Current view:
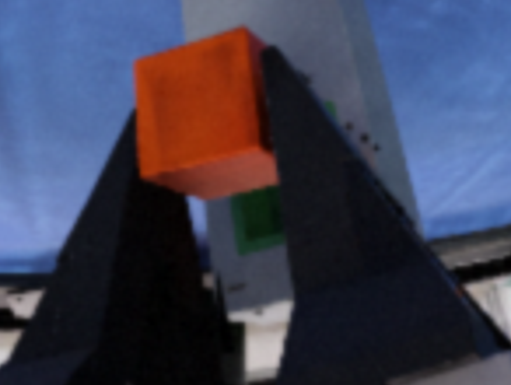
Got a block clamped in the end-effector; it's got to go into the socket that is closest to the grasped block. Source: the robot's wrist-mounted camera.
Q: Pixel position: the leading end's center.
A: (248, 134)

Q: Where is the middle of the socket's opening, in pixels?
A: (286, 178)

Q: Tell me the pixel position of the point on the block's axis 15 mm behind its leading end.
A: (215, 115)

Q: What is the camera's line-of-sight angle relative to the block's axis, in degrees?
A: 30 deg

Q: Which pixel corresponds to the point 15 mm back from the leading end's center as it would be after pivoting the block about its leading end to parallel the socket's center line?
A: (210, 113)

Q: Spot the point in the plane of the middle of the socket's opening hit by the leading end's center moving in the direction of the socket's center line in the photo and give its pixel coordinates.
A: (306, 164)

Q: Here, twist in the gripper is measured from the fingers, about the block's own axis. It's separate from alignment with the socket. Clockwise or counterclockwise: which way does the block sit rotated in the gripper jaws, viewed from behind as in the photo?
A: Clockwise

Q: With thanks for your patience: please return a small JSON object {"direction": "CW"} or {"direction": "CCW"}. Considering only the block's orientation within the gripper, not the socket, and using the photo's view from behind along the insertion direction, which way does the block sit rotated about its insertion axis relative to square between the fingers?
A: {"direction": "CW"}

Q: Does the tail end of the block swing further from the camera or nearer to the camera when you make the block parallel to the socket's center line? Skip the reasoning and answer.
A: further

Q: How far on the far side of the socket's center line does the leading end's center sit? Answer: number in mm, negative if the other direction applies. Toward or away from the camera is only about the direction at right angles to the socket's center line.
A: -3.3

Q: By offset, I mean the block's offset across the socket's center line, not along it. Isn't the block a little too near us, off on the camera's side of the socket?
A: Yes
